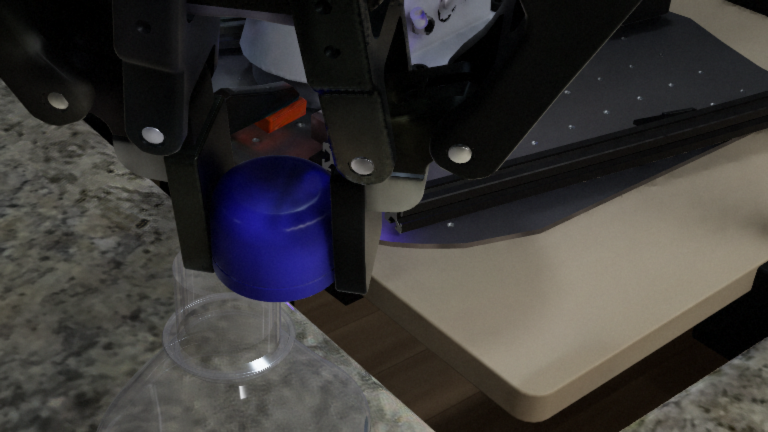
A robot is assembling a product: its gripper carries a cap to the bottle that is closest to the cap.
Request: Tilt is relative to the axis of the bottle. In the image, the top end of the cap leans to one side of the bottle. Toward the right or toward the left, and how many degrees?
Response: Toward the left, 2°

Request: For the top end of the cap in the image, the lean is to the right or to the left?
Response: left

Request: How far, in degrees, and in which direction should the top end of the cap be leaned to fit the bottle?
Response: 2° to the right

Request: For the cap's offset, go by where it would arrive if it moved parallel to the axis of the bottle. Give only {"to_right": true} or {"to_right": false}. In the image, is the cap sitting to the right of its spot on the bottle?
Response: {"to_right": true}

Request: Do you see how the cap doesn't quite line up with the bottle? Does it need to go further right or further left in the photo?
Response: It needs to go further left.

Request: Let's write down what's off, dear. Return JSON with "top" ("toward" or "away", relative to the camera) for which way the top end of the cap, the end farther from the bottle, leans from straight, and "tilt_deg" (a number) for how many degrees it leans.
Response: {"top": "toward", "tilt_deg": 6}

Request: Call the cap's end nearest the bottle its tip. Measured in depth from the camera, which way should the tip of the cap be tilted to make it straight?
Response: Toward the camera

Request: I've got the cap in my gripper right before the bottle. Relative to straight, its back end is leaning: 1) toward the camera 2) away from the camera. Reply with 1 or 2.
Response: 1

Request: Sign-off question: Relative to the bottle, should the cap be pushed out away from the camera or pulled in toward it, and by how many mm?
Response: Out away from the camera, 4 mm

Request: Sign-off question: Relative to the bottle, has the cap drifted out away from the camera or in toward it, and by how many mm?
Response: In toward the camera, 4 mm

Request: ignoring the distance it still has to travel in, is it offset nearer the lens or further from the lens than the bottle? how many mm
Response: nearer the lens, 4 mm
